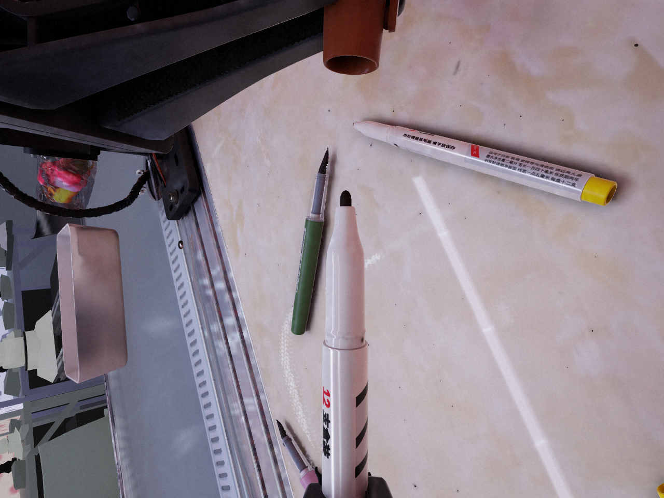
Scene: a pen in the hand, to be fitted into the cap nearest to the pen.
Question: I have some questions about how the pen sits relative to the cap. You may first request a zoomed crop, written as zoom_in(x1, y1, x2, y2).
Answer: zoom_in(200, 10, 530, 340)
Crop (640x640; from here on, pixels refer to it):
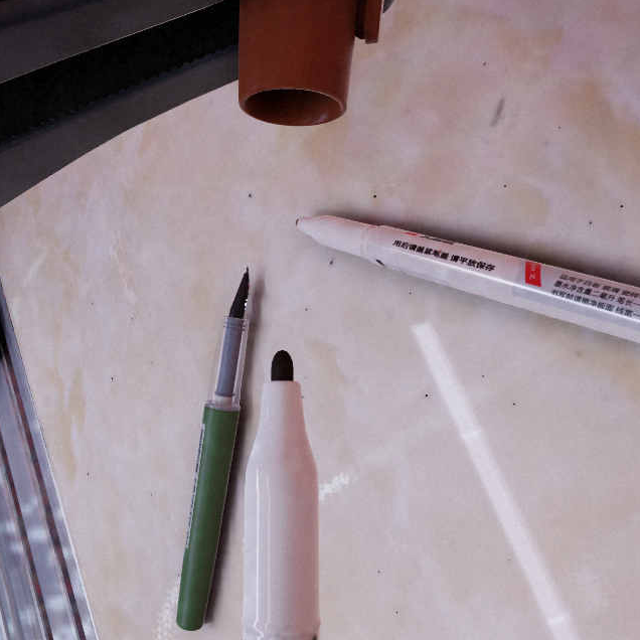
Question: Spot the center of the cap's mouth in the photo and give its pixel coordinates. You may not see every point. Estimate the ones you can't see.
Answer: (292, 108)
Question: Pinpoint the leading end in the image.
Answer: (282, 349)
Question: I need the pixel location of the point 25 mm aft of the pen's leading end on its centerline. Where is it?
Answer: (281, 576)
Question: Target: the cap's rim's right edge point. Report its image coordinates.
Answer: (340, 110)
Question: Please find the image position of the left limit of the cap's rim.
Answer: (244, 105)
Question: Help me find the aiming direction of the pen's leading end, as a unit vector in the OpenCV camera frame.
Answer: [0.00, -1.00, -0.08]
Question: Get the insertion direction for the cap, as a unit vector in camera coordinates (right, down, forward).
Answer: [0.06, -0.99, -0.11]
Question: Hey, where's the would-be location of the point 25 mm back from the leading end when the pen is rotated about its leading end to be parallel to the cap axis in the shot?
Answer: (268, 574)
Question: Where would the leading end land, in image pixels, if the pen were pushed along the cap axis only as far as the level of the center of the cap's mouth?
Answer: (295, 126)
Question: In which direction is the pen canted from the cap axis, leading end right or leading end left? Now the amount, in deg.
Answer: left, 3°
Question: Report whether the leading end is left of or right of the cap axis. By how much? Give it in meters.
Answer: right, 0.0004 m
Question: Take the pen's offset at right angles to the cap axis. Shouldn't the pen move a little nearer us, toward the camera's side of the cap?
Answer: Yes
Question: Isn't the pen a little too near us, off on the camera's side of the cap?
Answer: No
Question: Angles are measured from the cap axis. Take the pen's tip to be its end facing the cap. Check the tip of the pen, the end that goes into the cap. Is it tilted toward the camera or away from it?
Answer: Away from it
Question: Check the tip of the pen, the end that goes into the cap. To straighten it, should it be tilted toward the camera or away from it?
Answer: Toward the camera
